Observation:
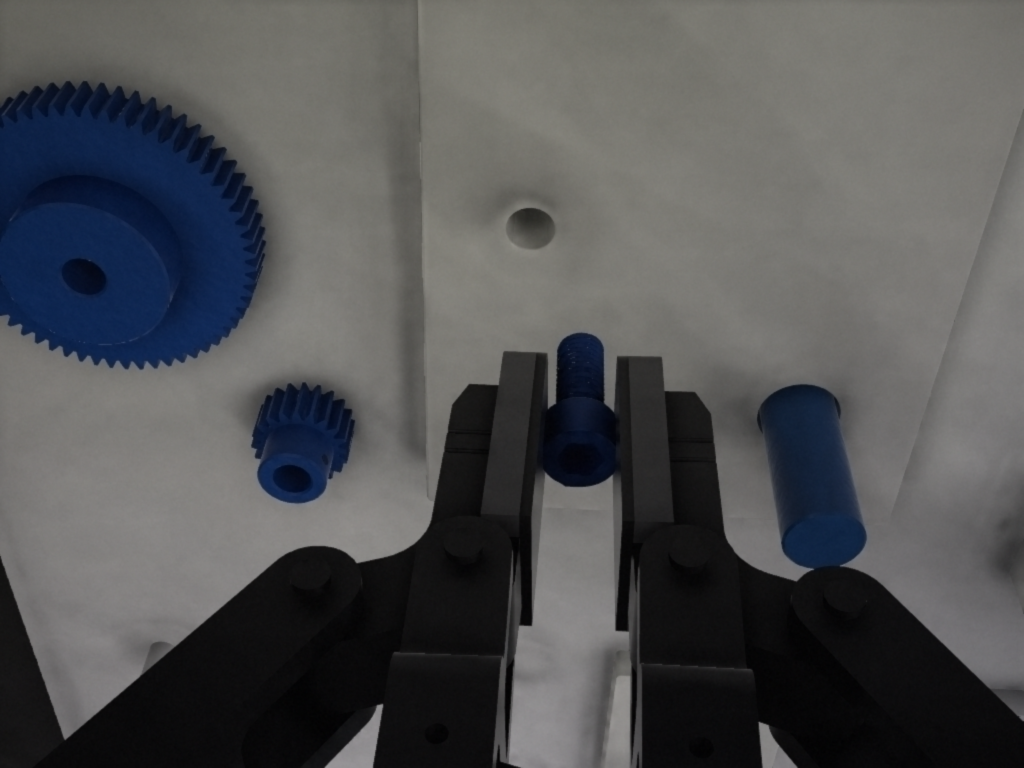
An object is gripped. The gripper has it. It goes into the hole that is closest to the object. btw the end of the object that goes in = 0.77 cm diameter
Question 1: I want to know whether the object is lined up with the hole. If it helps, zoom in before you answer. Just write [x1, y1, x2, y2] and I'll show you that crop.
[390, 140, 770, 520]
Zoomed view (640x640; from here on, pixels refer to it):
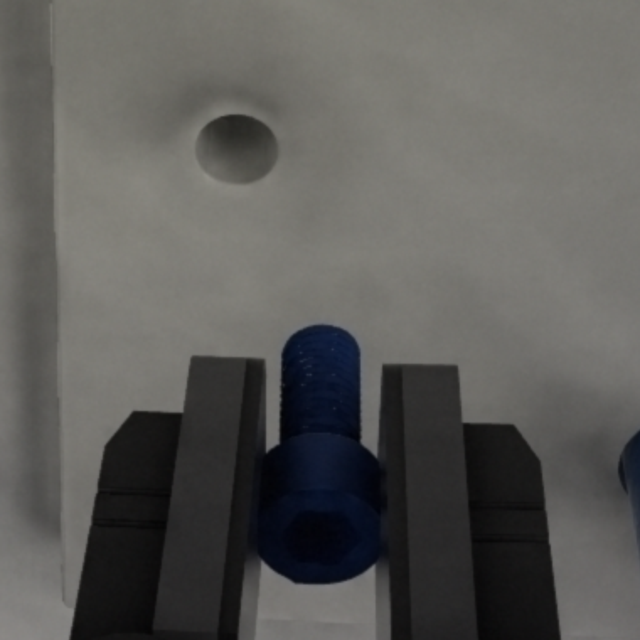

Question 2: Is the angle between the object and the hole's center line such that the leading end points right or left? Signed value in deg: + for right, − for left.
0

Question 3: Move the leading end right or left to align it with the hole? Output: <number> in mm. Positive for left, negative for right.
9.6

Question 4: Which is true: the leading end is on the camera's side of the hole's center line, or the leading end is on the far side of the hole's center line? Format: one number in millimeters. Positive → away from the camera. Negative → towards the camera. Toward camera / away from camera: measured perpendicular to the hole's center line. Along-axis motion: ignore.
2.2
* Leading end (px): [320, 353]
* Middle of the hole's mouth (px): [236, 151]
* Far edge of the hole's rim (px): [235, 185]
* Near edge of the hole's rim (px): [237, 116]
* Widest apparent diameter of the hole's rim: 81 px
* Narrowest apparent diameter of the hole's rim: 69 px
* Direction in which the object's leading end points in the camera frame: [0.05, -0.65, 0.76]
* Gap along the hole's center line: 33.0 mm
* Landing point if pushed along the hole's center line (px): [321, 170]
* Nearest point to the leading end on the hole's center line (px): [224, 332]
